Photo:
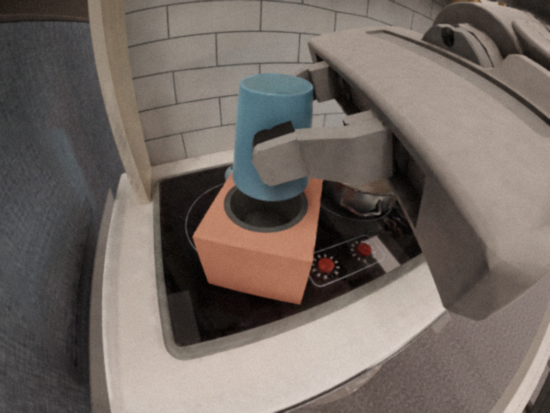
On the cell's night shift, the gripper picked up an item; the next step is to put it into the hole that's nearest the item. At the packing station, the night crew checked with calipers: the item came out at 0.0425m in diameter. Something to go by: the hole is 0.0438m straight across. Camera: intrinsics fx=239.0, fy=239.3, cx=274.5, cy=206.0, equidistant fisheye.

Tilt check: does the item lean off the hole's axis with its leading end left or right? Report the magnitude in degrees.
Left, 1 deg
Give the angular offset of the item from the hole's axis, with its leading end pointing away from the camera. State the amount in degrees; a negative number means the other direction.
5
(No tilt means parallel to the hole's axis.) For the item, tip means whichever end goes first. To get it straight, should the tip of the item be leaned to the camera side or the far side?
Lean it 5° to the camera side.
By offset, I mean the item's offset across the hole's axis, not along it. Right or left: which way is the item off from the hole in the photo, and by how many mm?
Right, 2.5 mm
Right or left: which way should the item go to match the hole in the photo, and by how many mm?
Left, 2.5 mm
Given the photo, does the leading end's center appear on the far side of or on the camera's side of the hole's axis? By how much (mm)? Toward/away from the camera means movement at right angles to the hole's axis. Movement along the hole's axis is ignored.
Camera's side, 0.1 mm
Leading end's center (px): [270, 174]
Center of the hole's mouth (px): [265, 201]
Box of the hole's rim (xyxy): [230, 179, 301, 227]
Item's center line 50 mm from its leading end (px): [276, 86]
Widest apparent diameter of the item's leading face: 76 px
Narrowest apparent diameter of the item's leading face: 49 px
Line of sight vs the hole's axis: 49 deg
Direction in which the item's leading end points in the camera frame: [-0.06, 0.68, 0.73]
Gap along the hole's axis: 19.8 mm
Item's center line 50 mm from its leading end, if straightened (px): [273, 84]
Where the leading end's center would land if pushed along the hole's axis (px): [270, 201]
